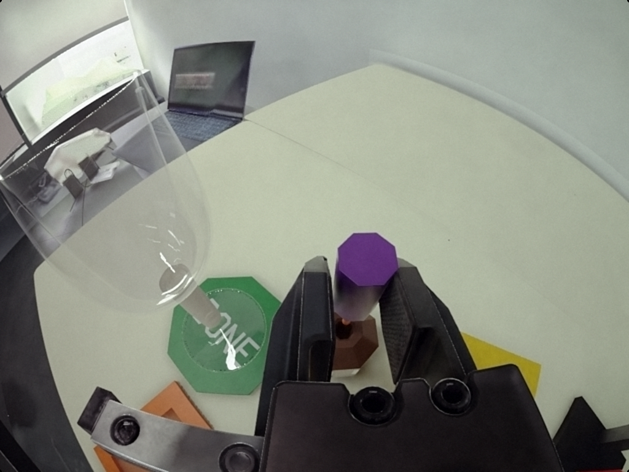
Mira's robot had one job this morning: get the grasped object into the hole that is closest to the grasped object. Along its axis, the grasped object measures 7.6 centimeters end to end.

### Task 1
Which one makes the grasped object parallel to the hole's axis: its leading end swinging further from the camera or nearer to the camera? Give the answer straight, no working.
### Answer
nearer
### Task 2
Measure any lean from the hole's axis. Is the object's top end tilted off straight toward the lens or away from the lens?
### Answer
Toward the lens, 4 degrees.
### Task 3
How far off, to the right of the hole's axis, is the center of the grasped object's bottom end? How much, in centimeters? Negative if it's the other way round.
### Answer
0.0
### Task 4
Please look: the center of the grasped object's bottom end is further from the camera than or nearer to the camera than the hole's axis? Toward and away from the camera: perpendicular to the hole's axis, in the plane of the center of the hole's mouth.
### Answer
further
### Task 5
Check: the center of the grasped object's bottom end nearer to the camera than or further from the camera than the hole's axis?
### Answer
further
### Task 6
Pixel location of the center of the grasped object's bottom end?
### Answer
[346, 321]
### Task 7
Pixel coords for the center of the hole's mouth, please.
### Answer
[343, 329]
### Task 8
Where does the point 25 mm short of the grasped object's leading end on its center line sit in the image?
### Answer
[350, 308]
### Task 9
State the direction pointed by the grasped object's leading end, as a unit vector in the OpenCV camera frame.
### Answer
[0.02, 0.54, 0.84]
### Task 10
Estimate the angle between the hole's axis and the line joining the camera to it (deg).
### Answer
18
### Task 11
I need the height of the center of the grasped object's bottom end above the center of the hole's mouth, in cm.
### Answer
0.7
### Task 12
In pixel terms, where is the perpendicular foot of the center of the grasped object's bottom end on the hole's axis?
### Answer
[344, 325]
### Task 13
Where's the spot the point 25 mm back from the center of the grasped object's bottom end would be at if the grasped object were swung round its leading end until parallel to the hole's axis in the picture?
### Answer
[350, 304]
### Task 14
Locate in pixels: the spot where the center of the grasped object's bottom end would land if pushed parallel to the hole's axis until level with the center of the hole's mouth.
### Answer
[345, 325]
